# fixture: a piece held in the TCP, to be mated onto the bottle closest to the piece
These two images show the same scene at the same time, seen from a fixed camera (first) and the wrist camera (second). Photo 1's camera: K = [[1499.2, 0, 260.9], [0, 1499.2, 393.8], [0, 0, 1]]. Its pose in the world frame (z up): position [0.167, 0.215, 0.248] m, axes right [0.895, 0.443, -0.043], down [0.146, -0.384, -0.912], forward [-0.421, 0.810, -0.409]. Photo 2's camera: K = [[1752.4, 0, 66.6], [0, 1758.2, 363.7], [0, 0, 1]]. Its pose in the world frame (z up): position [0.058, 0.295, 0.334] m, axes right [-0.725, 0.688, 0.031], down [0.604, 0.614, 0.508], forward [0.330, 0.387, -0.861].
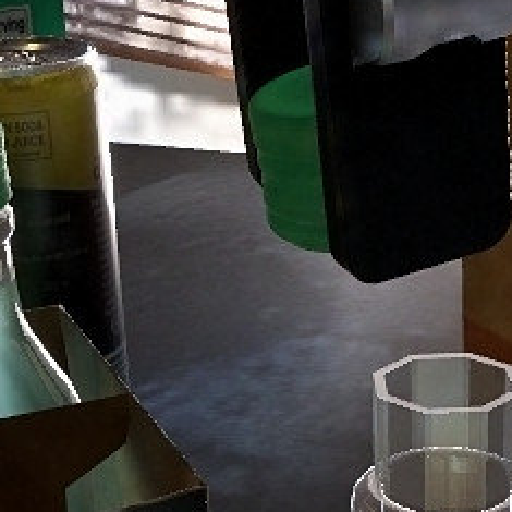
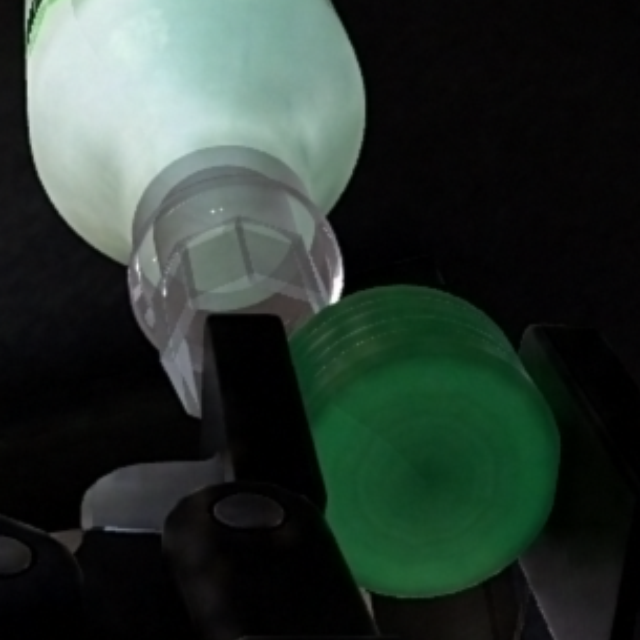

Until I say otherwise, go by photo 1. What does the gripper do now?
Swing the piece's back end 8 degrees right and 6 degrees away from the camera, pivoting on its leading end. Shift the piece 10.2 mm right and 6.8 mm towards the camera. Then slide it straight on.
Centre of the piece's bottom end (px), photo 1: (367,215)
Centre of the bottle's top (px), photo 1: (447,381)
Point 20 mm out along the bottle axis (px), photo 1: (448,234)
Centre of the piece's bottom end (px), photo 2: (389,402)
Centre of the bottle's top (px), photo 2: (253,355)
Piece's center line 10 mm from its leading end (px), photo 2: (408,443)
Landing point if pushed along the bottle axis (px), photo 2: (353,303)
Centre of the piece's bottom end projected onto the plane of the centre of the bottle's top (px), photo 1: (369,361)
